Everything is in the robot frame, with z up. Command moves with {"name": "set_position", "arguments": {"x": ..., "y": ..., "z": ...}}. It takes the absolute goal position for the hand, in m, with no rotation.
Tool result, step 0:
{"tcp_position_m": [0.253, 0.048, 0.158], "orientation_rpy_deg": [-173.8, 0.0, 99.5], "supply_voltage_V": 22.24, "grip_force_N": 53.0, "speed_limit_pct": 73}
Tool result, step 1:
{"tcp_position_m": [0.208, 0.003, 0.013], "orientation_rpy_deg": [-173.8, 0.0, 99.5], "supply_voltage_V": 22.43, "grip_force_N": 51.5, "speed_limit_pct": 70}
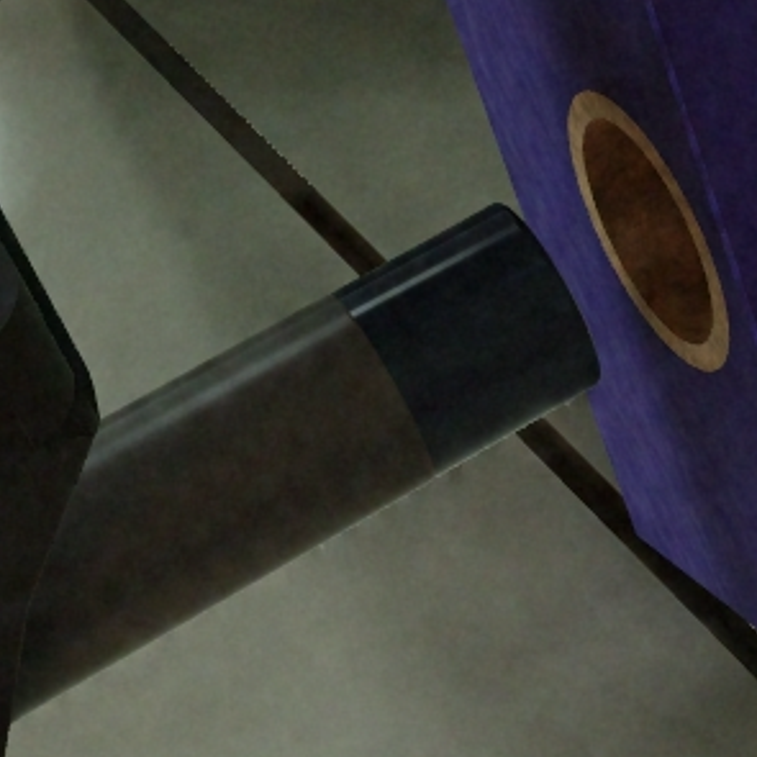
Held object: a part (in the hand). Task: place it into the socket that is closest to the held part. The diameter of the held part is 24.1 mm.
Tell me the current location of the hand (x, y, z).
[0.208, 0.003, 0.013]
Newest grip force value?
51.5 N
